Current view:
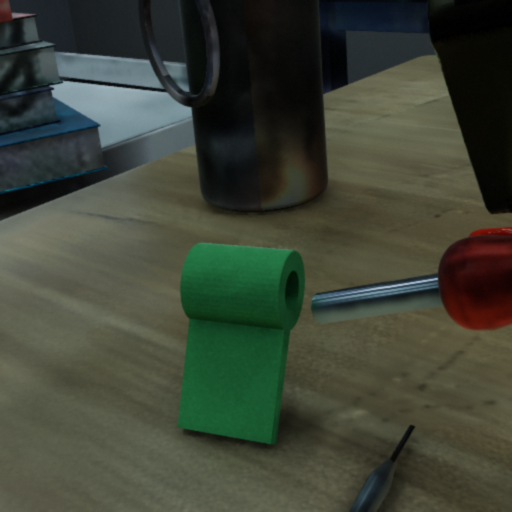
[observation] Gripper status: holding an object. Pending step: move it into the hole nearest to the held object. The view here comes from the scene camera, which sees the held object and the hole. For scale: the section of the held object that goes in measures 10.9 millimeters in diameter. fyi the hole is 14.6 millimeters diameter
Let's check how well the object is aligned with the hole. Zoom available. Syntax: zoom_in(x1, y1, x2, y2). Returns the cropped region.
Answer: zoom_in(250, 220, 450, 420)
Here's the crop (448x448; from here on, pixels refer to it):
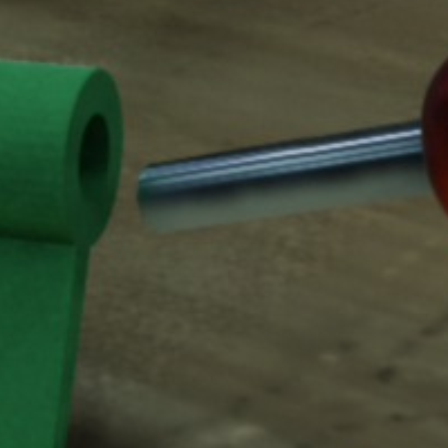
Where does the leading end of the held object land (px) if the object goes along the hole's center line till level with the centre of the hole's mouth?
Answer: x=91, y=191
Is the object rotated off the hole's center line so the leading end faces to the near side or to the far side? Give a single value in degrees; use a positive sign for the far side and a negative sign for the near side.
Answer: +15.9
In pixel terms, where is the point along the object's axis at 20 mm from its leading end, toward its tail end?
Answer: x=267, y=180
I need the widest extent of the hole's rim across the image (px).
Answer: 91
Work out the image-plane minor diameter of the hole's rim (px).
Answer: 30
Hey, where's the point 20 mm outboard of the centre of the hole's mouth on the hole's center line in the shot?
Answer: x=217, y=171
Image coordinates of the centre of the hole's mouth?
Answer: x=94, y=158
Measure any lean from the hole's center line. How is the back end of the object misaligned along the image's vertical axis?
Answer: Tilted up
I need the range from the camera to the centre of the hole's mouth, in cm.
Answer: 27.5 cm
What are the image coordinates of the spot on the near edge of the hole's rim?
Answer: x=79, y=156
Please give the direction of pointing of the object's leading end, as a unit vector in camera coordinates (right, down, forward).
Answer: [-0.79, 0.17, 0.58]
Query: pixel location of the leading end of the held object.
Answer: x=154, y=198
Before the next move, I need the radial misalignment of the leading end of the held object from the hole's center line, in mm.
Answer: 5
